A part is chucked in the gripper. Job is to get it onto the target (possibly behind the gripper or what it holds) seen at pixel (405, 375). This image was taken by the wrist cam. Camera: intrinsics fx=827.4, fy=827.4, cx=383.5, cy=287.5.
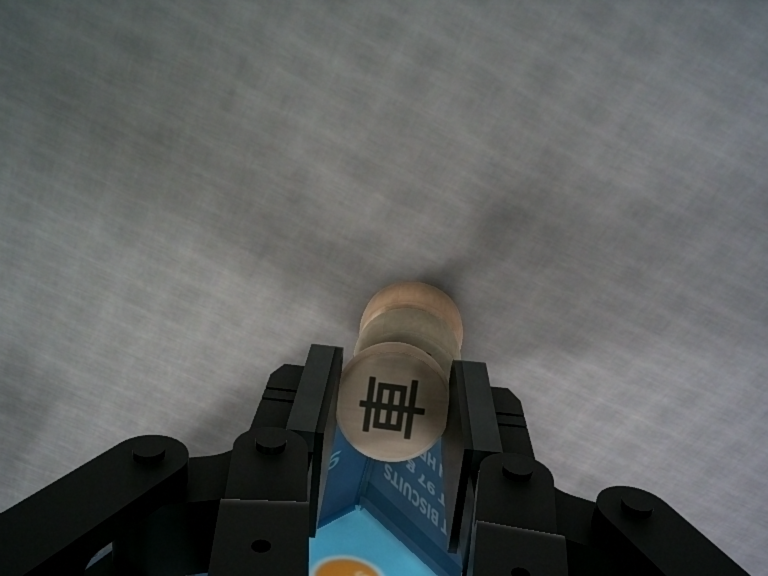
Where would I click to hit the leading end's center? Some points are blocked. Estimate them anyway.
(392, 394)
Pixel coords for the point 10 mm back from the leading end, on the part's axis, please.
(392, 406)
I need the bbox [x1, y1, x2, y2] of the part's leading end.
[338, 340, 447, 447]
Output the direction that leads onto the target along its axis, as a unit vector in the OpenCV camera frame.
[0.11, -0.54, 0.83]
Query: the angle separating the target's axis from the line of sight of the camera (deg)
39 deg
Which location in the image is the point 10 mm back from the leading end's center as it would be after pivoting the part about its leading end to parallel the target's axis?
(388, 425)
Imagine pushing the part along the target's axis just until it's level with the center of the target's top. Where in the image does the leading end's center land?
(396, 373)
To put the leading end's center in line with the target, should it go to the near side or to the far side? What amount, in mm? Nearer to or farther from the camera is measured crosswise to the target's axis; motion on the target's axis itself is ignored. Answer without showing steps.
0 mm
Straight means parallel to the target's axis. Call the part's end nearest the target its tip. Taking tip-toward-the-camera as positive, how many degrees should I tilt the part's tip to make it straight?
26 degrees
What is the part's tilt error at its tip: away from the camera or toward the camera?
The tip is off by 26° away from the camera.
